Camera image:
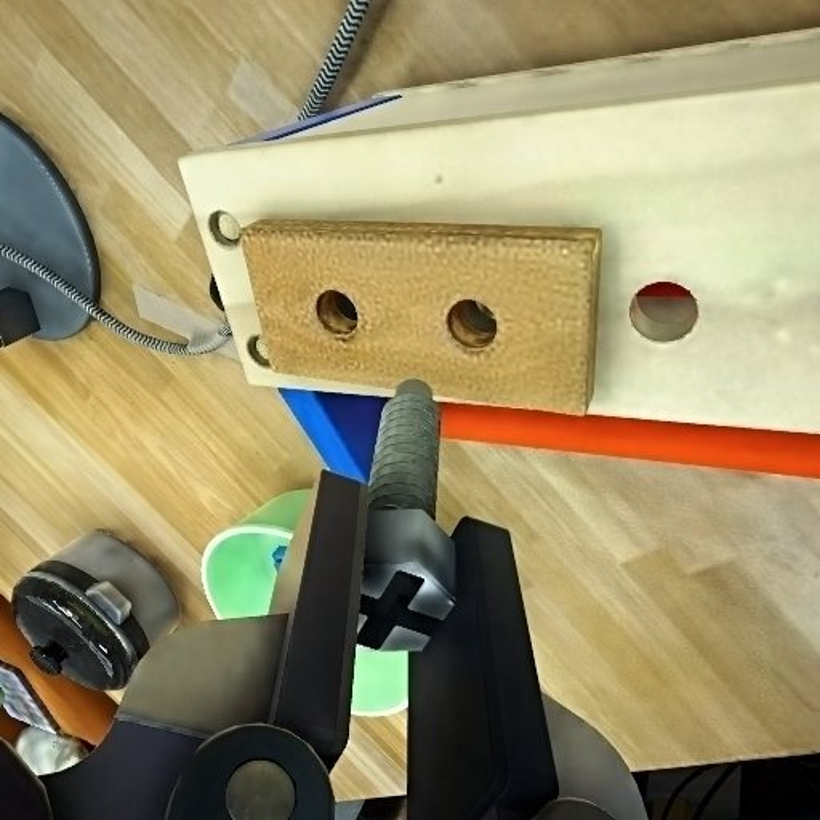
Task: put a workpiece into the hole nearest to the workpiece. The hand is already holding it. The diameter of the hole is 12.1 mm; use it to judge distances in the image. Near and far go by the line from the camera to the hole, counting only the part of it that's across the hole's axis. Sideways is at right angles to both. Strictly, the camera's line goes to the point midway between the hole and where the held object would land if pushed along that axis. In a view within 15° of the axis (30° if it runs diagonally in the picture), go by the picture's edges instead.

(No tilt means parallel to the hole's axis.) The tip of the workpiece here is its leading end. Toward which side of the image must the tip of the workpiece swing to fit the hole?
Right
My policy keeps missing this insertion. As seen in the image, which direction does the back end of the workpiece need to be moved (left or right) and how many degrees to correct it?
Left, 18 degrees
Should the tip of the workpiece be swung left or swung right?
It should be swung right.
